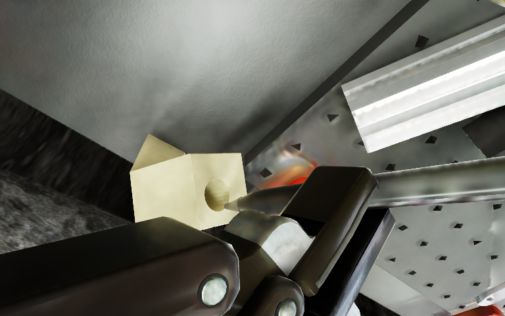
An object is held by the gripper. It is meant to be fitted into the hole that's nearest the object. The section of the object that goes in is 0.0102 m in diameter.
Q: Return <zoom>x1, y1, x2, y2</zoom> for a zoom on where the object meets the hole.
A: <zoom>170, 150, 290, 270</zoom>
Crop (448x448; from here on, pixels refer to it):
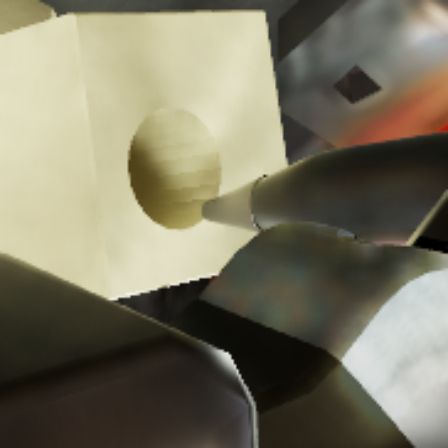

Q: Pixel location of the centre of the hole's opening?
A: [176, 168]

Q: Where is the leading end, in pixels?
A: [208, 211]

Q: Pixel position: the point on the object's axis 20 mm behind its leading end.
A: [341, 197]

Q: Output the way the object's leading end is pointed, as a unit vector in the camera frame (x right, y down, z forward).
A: [-0.73, 0.17, 0.66]

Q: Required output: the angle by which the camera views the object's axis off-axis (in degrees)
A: 42.9

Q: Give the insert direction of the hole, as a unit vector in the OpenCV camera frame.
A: [-0.73, 0.18, 0.66]

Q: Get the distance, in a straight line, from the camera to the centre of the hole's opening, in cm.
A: 13.8 cm

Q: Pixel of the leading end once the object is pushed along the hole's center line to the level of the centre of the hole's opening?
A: [194, 212]

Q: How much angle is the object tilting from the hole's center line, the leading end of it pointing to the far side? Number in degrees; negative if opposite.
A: -0.2

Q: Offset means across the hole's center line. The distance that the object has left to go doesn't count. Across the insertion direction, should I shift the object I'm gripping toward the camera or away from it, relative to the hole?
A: I should shift it toward the camera.

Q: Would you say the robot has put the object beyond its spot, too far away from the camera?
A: Yes

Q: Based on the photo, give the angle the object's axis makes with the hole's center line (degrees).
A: 0.6
